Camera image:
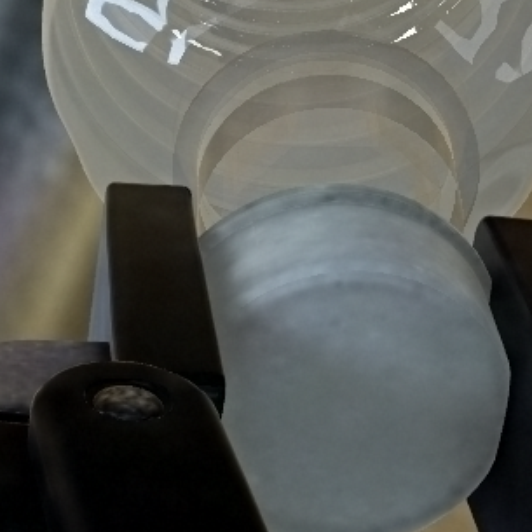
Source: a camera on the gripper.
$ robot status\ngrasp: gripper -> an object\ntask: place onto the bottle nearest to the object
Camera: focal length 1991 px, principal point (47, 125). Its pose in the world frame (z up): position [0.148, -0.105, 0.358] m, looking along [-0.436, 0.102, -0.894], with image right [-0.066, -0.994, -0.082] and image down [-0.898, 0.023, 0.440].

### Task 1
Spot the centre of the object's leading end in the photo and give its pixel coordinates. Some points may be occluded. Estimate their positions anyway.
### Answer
(324, 337)
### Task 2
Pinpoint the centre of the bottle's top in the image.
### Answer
(329, 228)
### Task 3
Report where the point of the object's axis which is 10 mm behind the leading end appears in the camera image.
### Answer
(341, 403)
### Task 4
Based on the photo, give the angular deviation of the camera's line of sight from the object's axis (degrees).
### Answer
32
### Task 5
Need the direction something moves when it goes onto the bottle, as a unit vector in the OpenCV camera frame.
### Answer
[0.08, -0.44, 0.89]
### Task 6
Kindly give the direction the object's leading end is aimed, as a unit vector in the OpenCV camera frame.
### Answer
[-0.01, -0.42, 0.91]
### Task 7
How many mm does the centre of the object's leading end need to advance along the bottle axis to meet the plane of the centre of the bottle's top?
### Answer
25.2 mm
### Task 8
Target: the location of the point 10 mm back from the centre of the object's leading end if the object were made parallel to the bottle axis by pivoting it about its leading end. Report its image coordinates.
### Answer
(329, 405)
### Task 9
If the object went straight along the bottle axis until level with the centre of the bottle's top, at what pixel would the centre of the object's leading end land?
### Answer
(312, 194)
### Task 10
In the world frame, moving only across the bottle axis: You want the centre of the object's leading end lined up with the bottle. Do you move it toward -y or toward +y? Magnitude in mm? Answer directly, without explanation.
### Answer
1.6 mm -y
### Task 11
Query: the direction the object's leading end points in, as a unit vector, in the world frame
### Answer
[-0.02, 0.09, -1.00]
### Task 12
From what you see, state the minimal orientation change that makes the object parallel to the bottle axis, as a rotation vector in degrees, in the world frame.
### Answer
[-5, -1, 0]
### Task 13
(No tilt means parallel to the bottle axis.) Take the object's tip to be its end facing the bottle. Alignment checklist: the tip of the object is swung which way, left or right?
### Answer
left
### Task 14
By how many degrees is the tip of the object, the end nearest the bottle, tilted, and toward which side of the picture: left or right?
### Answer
5° to the left
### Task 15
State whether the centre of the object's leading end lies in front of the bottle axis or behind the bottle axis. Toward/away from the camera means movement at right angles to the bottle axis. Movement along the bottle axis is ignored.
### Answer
in front
